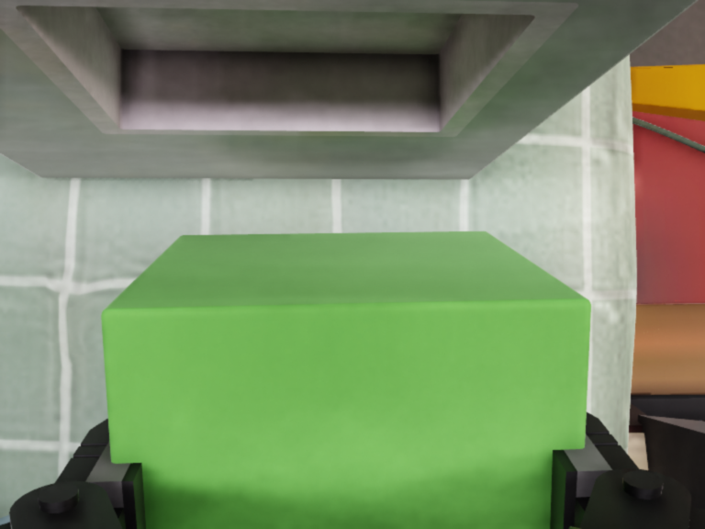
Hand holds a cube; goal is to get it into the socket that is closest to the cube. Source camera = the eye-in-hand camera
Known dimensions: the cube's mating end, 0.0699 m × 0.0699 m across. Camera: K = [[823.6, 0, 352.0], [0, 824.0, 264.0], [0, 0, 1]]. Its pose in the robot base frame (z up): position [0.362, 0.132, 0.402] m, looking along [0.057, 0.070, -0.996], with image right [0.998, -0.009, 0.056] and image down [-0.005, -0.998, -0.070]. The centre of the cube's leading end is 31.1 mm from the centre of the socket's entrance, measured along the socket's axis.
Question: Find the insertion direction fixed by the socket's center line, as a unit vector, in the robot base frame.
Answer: [0.00, 1.00, 0.00]
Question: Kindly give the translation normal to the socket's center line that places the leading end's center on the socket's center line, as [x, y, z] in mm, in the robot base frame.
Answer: [-10.4, 0.0, 4.5]
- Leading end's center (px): (341, 259)
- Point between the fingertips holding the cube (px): (345, 438)
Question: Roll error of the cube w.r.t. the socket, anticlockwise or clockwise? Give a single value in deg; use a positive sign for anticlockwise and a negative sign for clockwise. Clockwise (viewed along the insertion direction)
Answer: 2
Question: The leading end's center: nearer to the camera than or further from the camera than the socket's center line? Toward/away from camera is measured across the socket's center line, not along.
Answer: Further
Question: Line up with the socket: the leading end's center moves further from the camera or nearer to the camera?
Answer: Nearer
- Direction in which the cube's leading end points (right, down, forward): [-0.01, -0.98, -0.18]
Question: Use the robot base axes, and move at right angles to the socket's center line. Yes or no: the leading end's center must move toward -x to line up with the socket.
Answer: Yes
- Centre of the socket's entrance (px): (282, 84)
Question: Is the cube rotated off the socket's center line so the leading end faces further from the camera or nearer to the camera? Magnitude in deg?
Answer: Nearer, 15°
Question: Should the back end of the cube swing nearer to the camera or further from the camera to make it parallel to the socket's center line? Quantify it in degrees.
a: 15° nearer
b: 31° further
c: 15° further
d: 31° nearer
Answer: a
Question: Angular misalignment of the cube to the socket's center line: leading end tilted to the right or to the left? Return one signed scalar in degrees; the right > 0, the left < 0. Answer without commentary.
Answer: -1
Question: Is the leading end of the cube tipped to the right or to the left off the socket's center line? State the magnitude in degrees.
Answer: Left, 1°
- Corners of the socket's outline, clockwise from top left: (12, 4), (536, 15), (441, 132), (120, 129)
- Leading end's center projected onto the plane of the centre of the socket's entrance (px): (339, 92)
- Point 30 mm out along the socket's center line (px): (283, 251)
